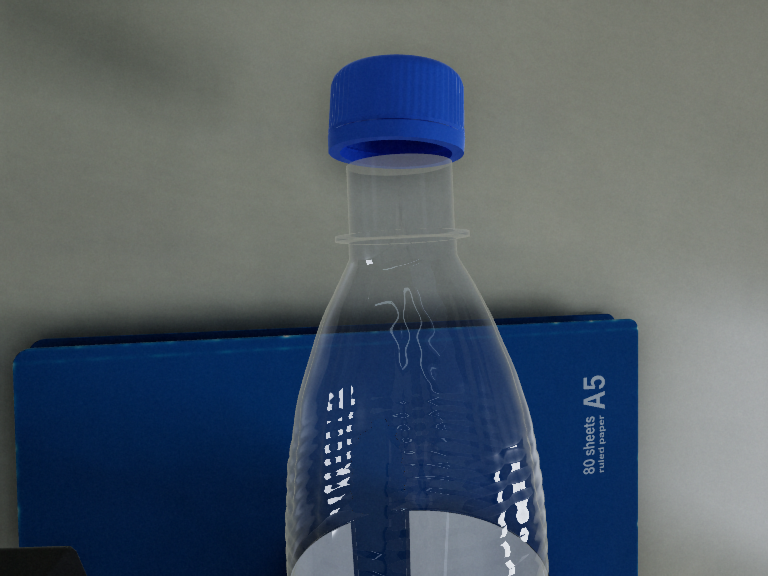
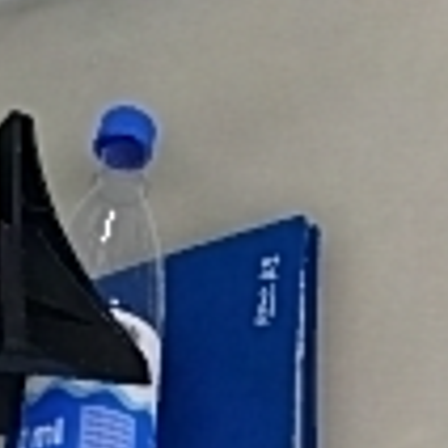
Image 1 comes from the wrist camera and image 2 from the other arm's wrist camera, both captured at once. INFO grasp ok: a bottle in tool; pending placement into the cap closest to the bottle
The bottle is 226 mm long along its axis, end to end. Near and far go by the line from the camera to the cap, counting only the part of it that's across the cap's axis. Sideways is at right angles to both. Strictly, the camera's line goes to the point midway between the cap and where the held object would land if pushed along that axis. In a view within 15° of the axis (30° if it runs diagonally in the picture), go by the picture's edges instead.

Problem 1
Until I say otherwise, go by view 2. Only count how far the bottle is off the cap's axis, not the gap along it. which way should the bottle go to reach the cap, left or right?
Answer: left
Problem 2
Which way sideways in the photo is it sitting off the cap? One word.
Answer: right
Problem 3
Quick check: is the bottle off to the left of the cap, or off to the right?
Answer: It's off to the right.
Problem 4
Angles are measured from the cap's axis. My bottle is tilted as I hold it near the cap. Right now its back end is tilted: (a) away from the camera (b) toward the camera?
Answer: b
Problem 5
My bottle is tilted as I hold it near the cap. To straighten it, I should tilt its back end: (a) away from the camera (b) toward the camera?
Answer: a
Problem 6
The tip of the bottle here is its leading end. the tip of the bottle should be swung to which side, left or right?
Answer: right
